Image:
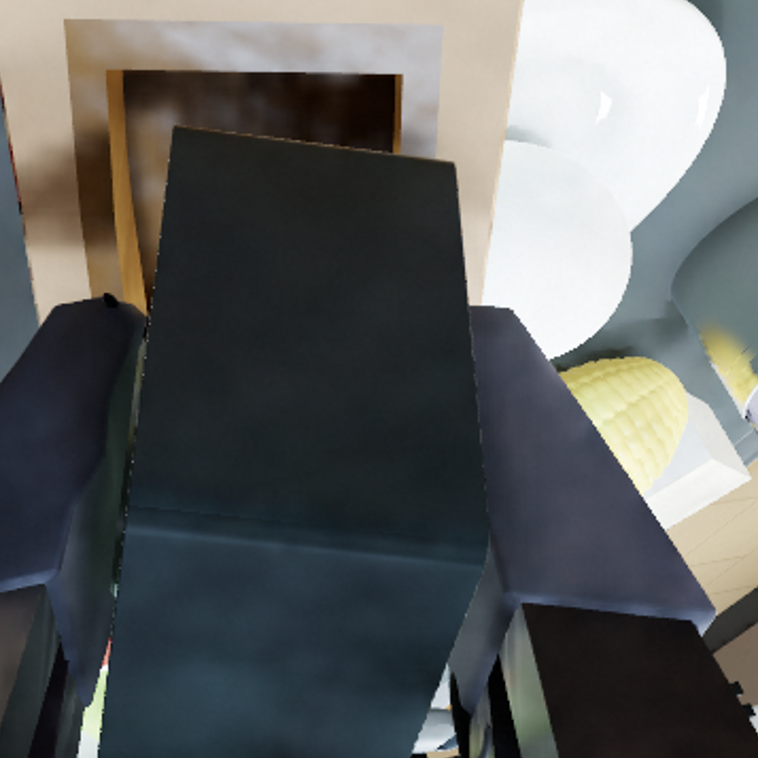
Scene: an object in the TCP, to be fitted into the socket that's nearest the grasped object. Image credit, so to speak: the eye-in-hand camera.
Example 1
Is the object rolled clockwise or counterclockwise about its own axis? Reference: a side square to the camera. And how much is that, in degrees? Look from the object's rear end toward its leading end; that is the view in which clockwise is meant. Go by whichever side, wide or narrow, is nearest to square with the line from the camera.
clockwise, 7°

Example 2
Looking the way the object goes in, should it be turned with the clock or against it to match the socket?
Against it

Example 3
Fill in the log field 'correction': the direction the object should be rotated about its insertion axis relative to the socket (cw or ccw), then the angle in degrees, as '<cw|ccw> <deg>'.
ccw 8

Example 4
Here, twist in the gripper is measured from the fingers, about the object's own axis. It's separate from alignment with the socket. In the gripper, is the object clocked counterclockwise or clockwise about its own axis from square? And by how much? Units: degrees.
clockwise, 7°

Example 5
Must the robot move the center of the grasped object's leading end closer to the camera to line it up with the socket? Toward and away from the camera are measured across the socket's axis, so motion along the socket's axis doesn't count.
yes

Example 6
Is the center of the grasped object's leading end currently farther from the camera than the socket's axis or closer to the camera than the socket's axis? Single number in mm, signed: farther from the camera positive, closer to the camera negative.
2

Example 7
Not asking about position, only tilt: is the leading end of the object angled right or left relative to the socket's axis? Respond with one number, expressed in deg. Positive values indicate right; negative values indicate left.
0

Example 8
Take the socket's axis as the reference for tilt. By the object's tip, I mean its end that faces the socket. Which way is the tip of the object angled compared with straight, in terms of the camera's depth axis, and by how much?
Away from the camera, 3°

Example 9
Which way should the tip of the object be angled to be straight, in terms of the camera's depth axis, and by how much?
Toward the camera, 3°
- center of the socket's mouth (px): (256, 252)
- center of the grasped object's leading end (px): (280, 308)
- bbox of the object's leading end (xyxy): [135, 114, 454, 464]
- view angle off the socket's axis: 45°
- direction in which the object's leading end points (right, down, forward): [0.01, -0.69, 0.73]
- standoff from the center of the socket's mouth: 5 mm
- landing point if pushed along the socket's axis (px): (281, 265)
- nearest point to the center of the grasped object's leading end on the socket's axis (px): (255, 294)
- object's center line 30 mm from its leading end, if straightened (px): (272, 629)
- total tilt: 3°
